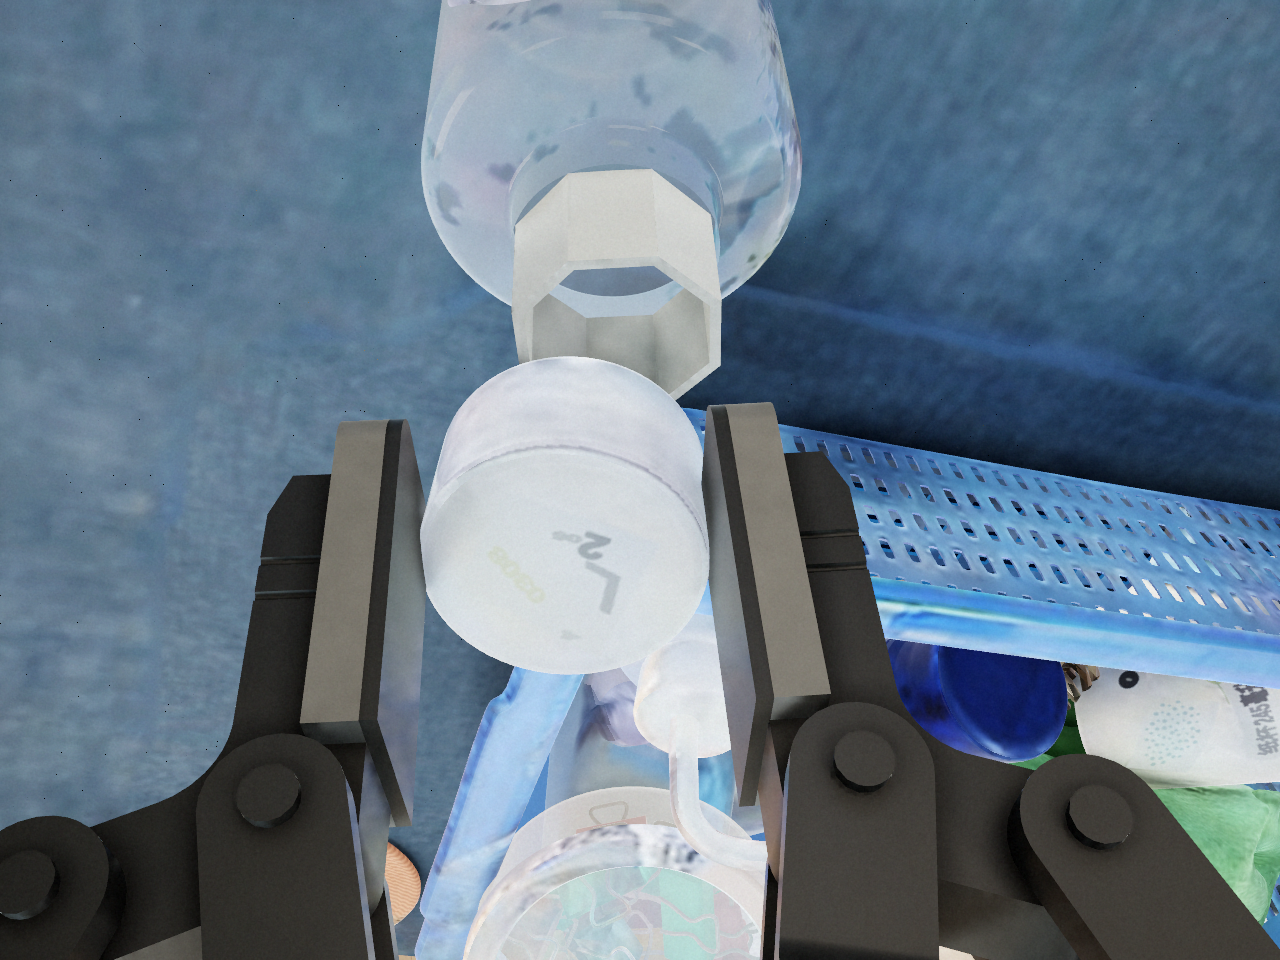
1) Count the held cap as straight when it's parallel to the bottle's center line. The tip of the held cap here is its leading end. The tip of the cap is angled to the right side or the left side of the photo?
It is angled to the right side.

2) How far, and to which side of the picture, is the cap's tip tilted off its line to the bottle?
3° to the right

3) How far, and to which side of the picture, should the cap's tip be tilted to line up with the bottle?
3° to the left

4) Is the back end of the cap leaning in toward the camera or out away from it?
toward

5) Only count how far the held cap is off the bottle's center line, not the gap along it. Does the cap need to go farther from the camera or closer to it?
Closer to the camera, by 12 mm.

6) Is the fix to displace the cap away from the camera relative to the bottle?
No

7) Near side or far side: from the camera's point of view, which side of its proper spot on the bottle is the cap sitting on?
Far side

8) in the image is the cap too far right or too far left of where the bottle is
too far left

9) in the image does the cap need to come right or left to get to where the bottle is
right
